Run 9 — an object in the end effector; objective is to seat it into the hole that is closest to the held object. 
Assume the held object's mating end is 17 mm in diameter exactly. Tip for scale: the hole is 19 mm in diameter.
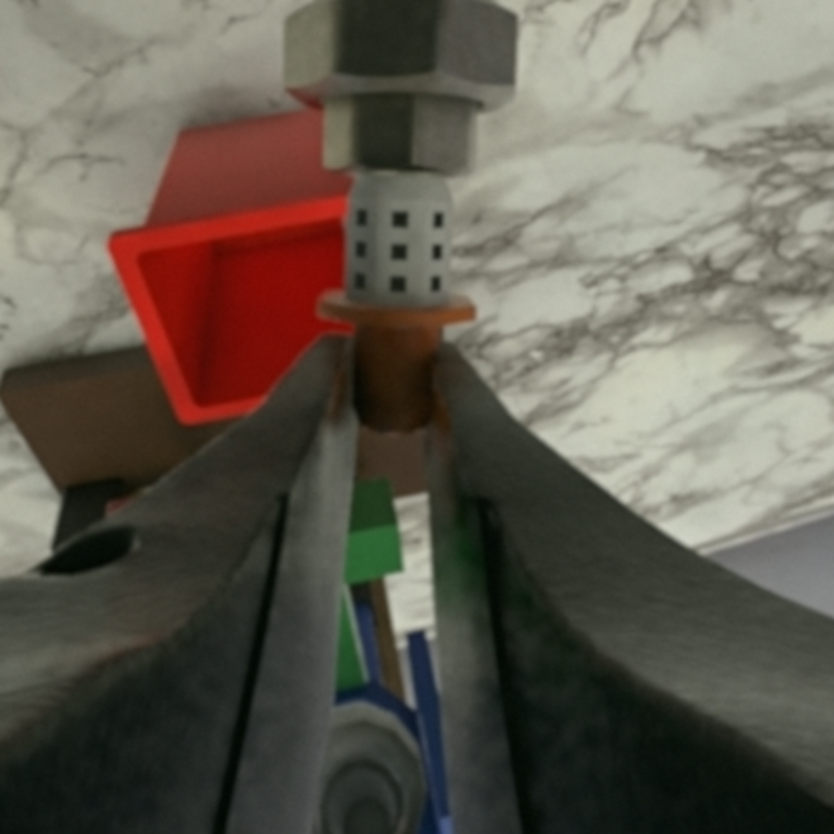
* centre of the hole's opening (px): (400, 175)
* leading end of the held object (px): (401, 175)
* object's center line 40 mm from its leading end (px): (393, 412)
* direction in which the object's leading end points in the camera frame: [0.03, -1.00, -0.09]
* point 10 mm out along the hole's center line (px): (399, 230)

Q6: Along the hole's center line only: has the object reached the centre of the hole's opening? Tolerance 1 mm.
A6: yes
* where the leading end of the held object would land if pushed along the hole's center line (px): (401, 171)
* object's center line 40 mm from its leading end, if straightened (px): (395, 413)

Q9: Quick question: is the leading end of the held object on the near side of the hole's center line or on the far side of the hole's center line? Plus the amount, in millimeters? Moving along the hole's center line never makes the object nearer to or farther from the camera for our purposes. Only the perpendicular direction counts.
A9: Hard to tell from this view: probably between 22 mm to the near side and 0 mm. A closer look or another angle would help.

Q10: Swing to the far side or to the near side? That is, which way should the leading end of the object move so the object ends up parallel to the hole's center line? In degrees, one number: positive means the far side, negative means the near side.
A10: 1

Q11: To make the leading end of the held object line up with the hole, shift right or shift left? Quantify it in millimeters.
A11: 0 mm
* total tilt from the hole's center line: 1°
